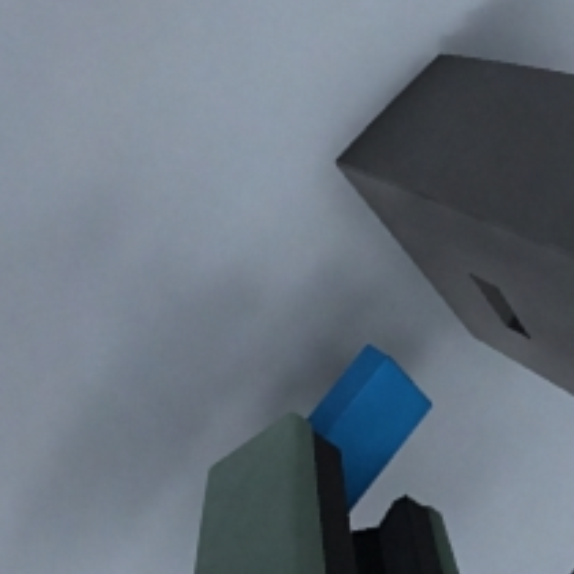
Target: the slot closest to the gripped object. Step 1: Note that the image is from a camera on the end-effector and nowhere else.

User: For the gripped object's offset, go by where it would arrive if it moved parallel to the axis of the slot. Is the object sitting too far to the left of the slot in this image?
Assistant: Yes

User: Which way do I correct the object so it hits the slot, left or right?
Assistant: right

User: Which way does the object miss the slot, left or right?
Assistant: left

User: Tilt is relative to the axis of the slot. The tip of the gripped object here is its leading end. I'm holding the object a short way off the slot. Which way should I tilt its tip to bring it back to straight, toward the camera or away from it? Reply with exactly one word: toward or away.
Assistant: toward
